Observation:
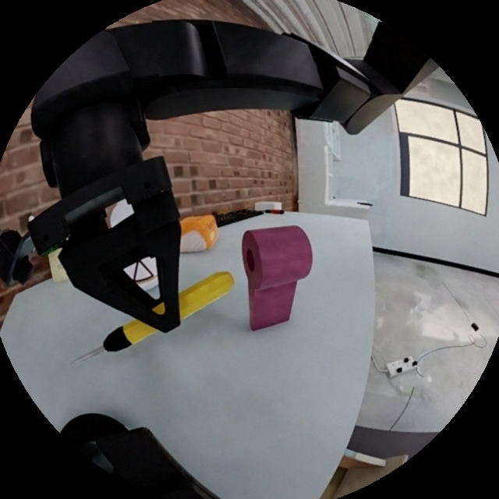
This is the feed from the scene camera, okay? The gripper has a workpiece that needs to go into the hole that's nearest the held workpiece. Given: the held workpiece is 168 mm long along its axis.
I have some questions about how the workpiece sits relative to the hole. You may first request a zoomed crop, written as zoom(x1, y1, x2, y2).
zoom(150, 240, 270, 360)
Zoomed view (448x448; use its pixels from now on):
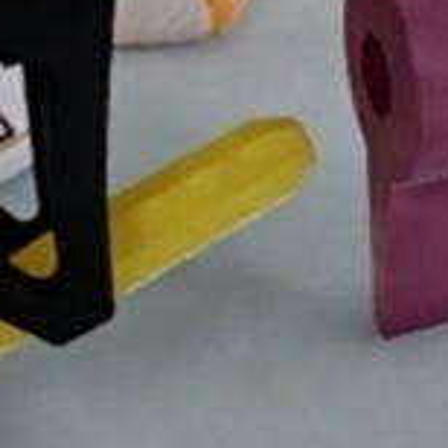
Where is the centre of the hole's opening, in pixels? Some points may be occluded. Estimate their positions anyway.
(375, 76)
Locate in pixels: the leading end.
(302, 139)
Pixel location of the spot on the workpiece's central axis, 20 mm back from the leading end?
(225, 184)
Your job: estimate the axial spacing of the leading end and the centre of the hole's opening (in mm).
18
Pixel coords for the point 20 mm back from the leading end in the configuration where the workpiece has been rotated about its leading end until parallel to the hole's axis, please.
(213, 155)
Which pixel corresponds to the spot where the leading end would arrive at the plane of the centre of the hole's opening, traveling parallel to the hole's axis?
(378, 125)
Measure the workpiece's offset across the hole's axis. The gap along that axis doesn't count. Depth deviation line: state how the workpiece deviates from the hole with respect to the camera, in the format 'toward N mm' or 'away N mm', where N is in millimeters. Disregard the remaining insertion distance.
away 5 mm
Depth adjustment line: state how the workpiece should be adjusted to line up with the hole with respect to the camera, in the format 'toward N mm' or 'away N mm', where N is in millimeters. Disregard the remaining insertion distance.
toward 5 mm
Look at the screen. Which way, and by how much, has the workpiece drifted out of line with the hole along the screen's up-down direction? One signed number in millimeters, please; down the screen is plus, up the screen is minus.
+11 mm
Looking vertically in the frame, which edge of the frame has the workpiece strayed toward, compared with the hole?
The bottom edge
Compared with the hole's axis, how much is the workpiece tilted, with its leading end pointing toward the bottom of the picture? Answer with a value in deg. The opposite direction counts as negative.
-18.9
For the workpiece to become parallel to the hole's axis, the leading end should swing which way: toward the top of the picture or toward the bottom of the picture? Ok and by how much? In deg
18.9° down
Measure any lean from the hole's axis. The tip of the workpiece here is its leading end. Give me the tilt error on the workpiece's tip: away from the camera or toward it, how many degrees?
Away from the camera, 8.4°
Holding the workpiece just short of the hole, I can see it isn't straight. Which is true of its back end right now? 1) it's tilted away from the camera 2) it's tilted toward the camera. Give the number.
2
